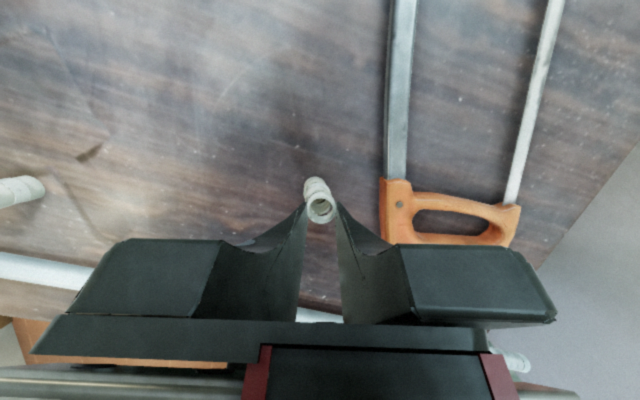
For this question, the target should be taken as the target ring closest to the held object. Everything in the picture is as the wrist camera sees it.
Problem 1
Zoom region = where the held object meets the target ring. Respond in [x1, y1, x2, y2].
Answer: [280, 150, 380, 250]
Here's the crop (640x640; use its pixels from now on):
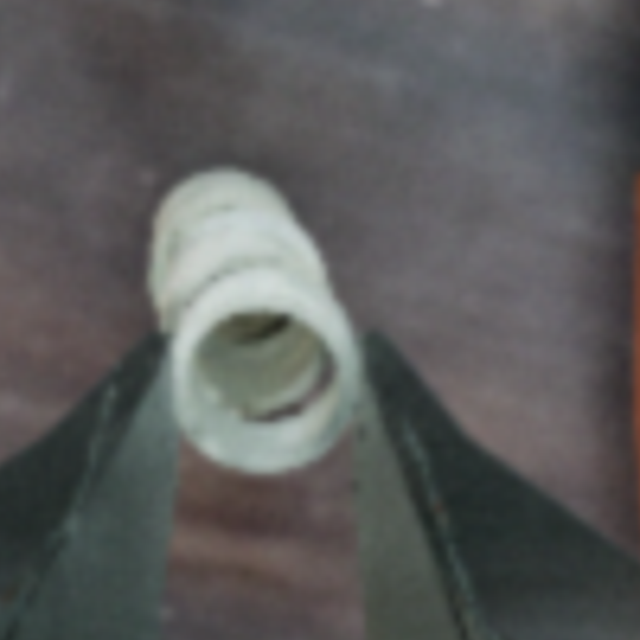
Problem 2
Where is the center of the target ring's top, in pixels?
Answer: (248, 335)
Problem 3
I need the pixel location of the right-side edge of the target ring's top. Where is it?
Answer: (335, 325)
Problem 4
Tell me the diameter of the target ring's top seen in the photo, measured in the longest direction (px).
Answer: 175 px
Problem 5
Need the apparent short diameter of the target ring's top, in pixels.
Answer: 161 px
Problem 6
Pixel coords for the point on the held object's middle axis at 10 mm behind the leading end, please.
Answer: (262, 383)
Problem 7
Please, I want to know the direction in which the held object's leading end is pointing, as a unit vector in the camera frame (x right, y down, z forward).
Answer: [0.04, -0.30, 0.95]
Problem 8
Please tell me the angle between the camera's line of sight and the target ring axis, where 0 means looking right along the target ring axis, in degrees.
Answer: 22°
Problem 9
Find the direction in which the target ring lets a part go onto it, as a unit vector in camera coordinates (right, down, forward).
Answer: [-0.04, -0.35, 0.93]
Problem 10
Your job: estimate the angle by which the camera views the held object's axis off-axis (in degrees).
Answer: 19°
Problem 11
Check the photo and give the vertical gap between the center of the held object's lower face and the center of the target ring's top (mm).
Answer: 5 mm
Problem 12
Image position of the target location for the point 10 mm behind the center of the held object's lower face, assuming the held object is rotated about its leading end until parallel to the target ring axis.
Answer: (269, 388)
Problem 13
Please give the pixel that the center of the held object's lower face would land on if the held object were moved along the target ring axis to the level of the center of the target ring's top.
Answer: (262, 338)
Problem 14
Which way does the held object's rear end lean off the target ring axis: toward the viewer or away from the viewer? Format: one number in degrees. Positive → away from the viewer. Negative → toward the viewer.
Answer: -4
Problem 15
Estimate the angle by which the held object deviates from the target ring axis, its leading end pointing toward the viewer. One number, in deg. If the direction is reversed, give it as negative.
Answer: -4
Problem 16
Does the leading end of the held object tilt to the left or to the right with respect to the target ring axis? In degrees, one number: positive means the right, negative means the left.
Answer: 4
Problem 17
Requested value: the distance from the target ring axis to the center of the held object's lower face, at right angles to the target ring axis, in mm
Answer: 2 mm
